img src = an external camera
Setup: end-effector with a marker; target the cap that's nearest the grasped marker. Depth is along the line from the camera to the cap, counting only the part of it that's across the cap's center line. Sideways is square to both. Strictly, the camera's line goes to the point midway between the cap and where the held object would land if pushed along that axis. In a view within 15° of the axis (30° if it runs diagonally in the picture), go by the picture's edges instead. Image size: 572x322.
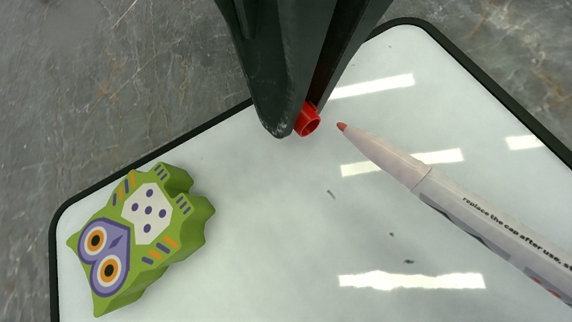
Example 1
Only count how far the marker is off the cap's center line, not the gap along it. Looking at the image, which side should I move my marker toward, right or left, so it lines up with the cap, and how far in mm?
Left, 8.3 mm
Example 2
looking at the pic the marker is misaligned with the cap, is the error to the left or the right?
to the right
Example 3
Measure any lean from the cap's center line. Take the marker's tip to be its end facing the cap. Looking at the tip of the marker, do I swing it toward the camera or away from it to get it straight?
Toward
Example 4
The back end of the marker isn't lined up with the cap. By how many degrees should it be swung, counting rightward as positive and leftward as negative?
-10°
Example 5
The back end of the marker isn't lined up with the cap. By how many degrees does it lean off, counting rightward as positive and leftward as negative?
+10°
